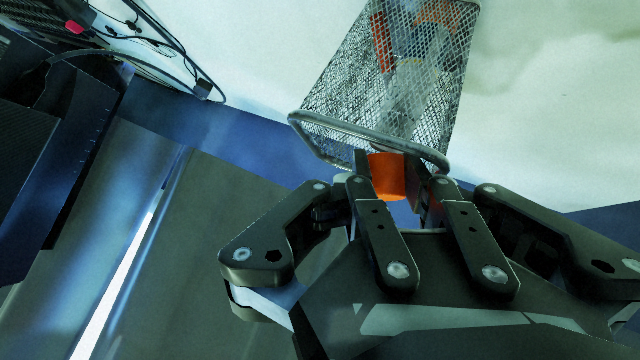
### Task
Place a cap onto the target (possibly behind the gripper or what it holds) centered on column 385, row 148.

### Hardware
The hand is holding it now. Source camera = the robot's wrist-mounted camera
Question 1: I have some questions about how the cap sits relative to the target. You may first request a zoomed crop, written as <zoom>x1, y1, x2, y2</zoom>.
<zoom>340, 120, 440, 220</zoom>
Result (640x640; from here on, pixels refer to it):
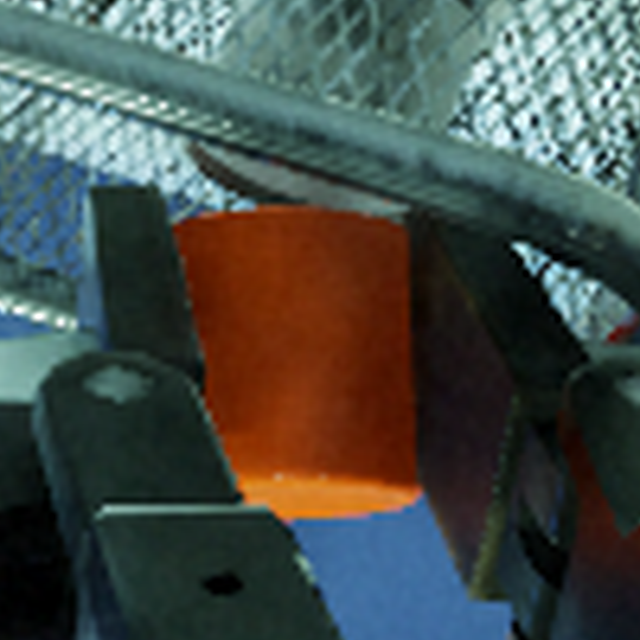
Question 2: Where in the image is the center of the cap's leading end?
[269, 248]
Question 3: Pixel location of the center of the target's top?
[292, 184]
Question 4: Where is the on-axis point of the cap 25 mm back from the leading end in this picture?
[276, 500]
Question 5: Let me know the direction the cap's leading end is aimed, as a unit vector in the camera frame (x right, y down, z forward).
[0.02, -0.98, 0.21]
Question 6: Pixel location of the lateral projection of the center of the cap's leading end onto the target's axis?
[269, 242]
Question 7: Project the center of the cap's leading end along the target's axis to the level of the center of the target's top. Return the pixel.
[291, 191]
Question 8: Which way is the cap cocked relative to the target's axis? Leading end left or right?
Left
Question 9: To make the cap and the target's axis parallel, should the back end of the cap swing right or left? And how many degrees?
Left, 22 degrees
